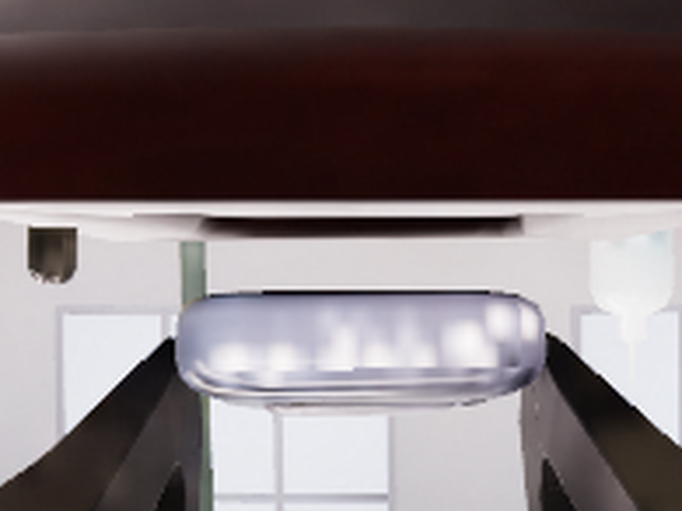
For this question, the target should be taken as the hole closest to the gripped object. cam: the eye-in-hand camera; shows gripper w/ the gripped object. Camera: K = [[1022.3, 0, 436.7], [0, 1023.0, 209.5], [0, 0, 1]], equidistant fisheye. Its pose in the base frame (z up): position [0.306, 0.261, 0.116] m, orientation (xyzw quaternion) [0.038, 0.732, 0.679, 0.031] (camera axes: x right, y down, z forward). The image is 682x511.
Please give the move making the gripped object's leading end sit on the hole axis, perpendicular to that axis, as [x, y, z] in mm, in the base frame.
[0.0, 2.3, 0.0]
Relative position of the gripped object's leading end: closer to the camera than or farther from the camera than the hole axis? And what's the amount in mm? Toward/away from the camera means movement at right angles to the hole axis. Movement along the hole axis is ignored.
Can't tell exactly from this view: somewhere between 16 mm closer and 15 mm farther. A closer look or another angle would help.
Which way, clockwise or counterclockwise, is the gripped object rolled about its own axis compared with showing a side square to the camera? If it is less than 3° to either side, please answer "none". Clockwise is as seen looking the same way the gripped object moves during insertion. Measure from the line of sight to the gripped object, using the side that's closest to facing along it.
none
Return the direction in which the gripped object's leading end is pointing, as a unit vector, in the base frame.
[0.03, 0.15, -0.99]
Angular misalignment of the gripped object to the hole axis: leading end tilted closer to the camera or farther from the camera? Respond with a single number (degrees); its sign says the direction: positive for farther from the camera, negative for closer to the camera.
+9
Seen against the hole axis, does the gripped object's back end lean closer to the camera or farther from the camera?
closer
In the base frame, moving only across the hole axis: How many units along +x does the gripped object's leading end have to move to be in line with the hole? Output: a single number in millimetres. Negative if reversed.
0
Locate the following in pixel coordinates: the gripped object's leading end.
[357, 316]
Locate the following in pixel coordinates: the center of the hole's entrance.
[360, 228]
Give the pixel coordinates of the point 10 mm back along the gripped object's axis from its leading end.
[358, 401]
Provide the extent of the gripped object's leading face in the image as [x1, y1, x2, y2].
[166, 286, 558, 335]
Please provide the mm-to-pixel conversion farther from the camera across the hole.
0.5
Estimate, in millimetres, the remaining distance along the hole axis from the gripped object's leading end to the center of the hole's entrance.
11 mm
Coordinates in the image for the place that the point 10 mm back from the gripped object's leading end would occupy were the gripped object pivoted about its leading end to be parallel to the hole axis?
[357, 400]
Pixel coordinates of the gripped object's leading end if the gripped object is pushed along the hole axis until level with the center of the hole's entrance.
[356, 227]
